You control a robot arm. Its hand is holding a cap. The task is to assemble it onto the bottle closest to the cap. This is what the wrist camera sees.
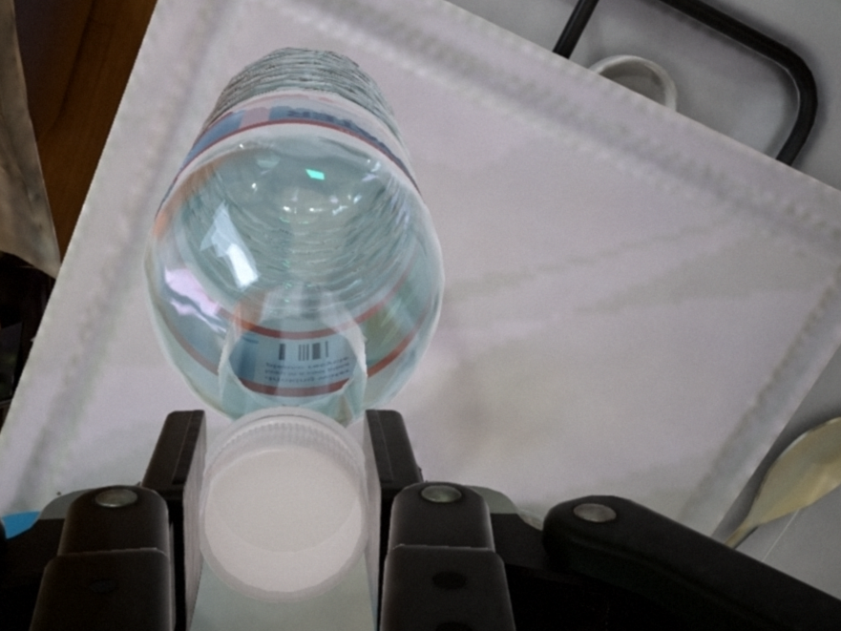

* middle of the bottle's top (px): [292, 385]
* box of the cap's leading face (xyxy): [198, 405, 370, 563]
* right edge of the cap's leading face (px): [370, 488]
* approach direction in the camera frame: [-0.06, -0.37, 0.93]
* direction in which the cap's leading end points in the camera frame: [-0.07, -0.25, 0.97]
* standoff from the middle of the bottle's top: 5.1 mm
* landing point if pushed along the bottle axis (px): [285, 470]
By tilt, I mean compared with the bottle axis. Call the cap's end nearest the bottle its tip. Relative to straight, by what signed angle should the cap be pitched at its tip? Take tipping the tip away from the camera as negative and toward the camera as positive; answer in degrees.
+7°
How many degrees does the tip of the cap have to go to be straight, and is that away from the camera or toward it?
7°, toward the camera
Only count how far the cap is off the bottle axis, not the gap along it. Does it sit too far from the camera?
Yes.
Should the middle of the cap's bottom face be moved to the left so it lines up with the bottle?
no
